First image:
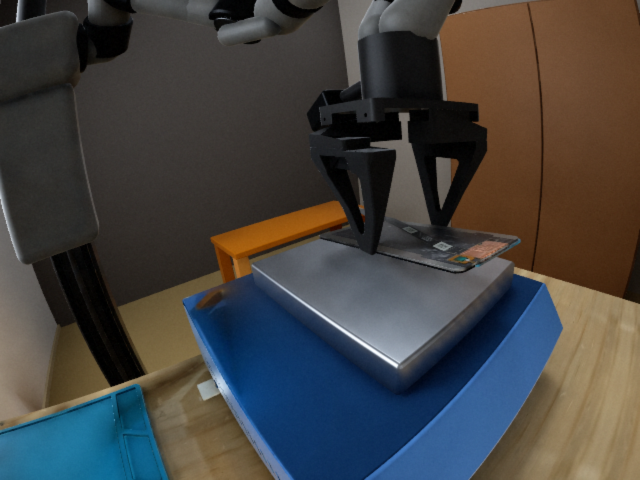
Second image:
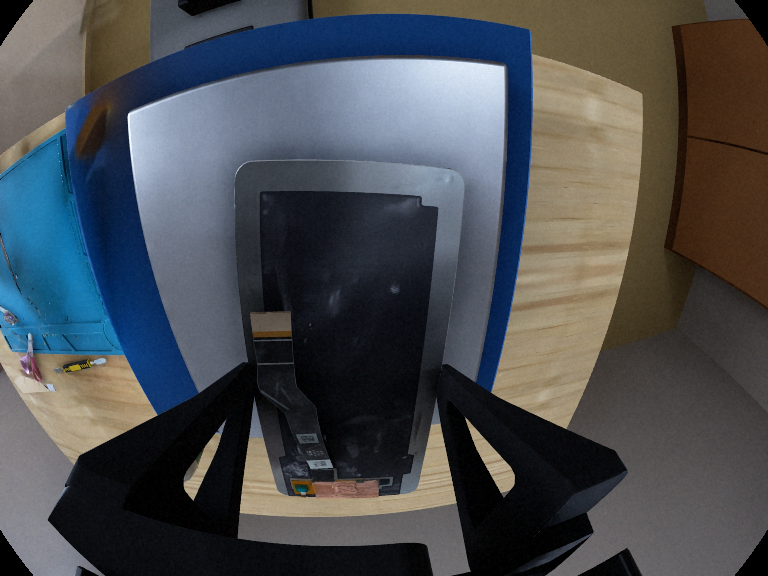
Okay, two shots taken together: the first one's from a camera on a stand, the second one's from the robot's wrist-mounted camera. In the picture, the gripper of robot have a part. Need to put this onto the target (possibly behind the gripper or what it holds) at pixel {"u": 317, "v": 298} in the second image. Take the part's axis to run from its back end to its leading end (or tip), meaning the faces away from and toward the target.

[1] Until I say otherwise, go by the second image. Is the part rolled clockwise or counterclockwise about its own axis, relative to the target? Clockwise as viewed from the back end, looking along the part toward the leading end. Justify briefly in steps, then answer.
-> Across its leading end, its midline runs from (252, 377) to (439, 378)
Matched to the target, that would run from (254, 384) to (439, 371)
So it's rolled about 5° clockwise
Final answer: Clockwise

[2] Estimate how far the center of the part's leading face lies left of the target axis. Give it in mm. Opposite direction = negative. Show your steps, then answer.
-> Leading end at (346, 380), target at (317, 298)
Gap along the axis ≈ 24.3 mm
Pushed straight on, it lands at (346, 344)
Its miss has a component of 32.9 px right
Scale that way ≈ 2.32 px/mm
Offset = 32.9 / 2.32 = 14.2 mm
Final answer: -14.2

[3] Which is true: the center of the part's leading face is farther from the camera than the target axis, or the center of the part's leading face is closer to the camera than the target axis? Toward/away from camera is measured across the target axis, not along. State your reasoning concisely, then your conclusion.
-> The second image: leading end at (346, 380), target at (317, 298)
The first image: leading end at (407, 239), target at (378, 263)
Let g be the gap along the axis, d the offset away from the second image's camera, and s the offset to the right in the second image
s ≈ 14.2 mm
In the second image it looks 29.2 mm out along the axis: 0.47 g + 0.87 d - 0.1 s = 29.2
In the first image it looks 17.6 mm out along the axis: 0.91 g - 0.35 d + 0.23 s = 17.6
Solving: g = 24.2 mm, d = 22.1 mm
Final answer: Farther

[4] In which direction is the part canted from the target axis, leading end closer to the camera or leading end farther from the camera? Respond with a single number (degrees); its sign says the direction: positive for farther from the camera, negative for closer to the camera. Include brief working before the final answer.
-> Leading end at (346, 380)
20 mm back along its center line: (347, 415)
If it were straight, that would be at (346, 420)
The difference has a component of 4.7 px closer to the camera
At about 1.89 px/mm, that's 4.7 / 1.89 = 2.5 mm
Its back end leans asin(2.5 / 20) = 7° that way, so its leading end points farther from the camera
Final answer: 7

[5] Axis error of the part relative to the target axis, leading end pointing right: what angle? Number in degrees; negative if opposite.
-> 0
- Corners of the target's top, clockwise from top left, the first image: (247, 261), (368, 220), (521, 263), (399, 366)
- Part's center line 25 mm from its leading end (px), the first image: (404, 206)
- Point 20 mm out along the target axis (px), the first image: (377, 241)
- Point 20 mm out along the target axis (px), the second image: (312, 324)
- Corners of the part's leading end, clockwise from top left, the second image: (236, 161), (465, 170), (415, 490), (279, 493)
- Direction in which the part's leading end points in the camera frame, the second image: [-0.12, -0.32, 0.94]
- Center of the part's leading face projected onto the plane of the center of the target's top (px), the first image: (408, 267)

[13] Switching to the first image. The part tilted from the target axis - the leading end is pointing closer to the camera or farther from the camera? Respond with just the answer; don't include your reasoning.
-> Closer

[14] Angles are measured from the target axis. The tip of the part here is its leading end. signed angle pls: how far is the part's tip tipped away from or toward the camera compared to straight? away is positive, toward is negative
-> -6°
